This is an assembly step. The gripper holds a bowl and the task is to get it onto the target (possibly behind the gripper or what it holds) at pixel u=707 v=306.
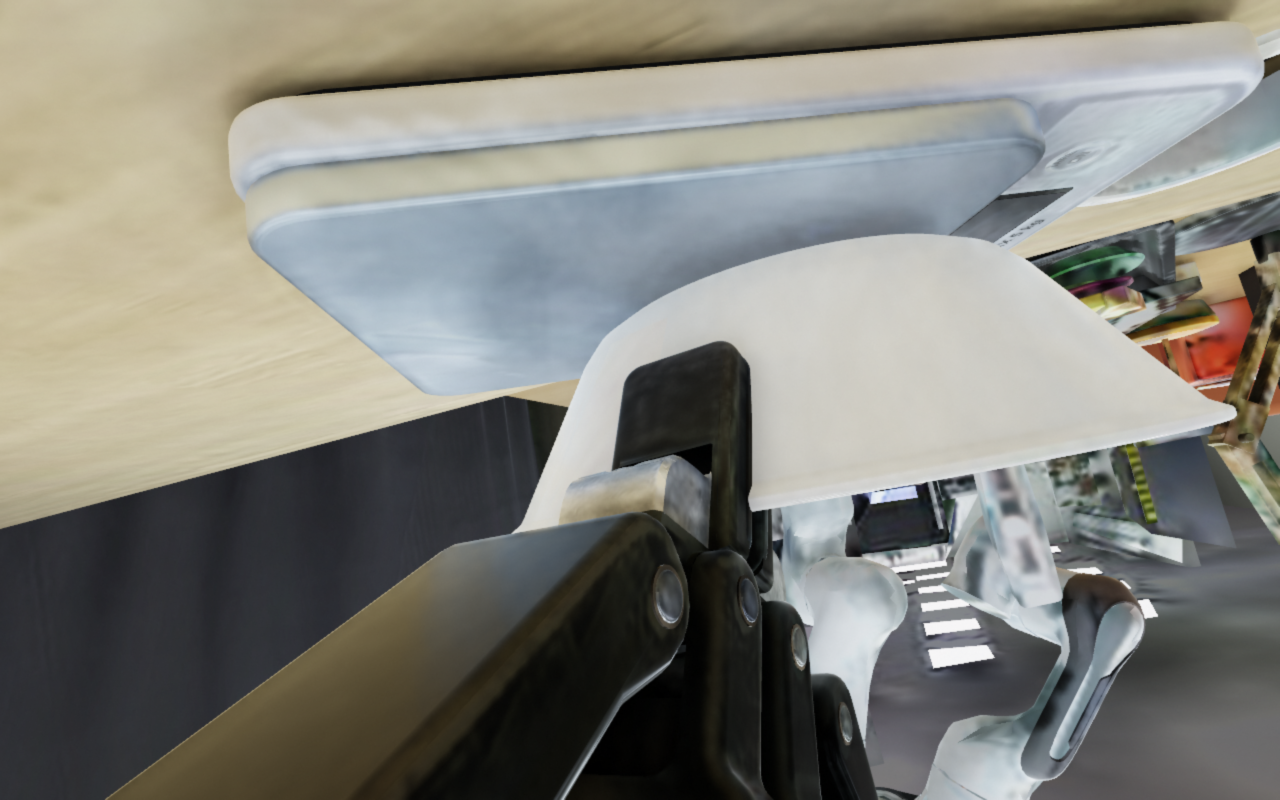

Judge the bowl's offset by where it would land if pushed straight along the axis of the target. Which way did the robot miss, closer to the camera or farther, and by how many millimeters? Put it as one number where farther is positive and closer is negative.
-8.1 mm

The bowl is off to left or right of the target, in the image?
Right
